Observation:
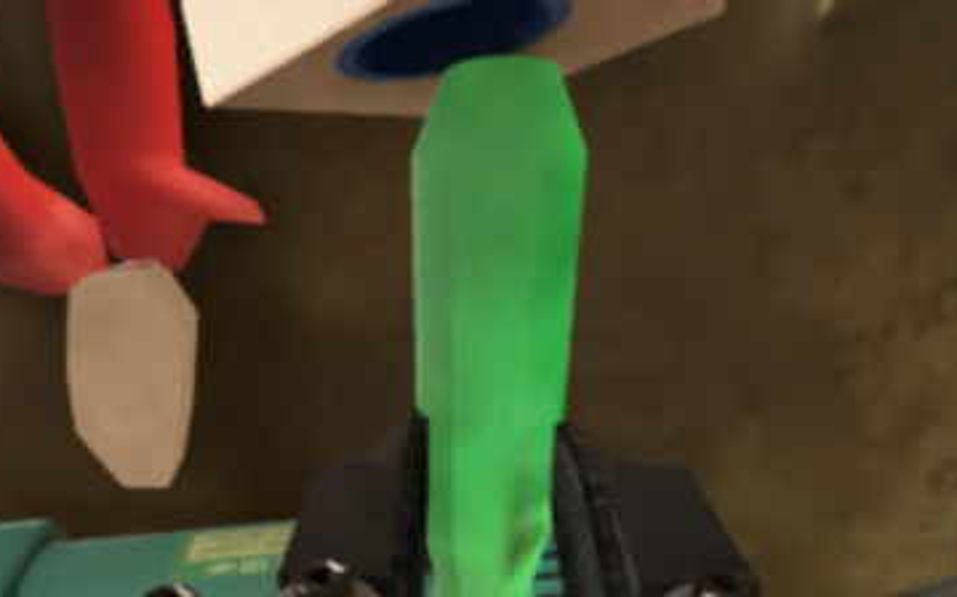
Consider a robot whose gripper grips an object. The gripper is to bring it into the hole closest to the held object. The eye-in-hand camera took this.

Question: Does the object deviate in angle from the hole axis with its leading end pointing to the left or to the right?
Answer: right

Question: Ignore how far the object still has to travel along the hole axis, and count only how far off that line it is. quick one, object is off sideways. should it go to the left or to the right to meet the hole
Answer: to the left

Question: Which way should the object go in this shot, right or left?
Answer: It should go left.

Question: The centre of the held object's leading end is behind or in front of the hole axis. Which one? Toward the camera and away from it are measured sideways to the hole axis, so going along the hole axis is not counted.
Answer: behind
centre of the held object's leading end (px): [501, 71]
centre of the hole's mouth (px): [451, 41]
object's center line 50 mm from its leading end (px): [488, 423]
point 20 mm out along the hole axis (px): [475, 202]
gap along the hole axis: 3 mm
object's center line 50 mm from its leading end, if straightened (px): [546, 419]
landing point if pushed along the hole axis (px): [498, 48]
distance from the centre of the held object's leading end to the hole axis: 10 mm
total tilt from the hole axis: 10 degrees
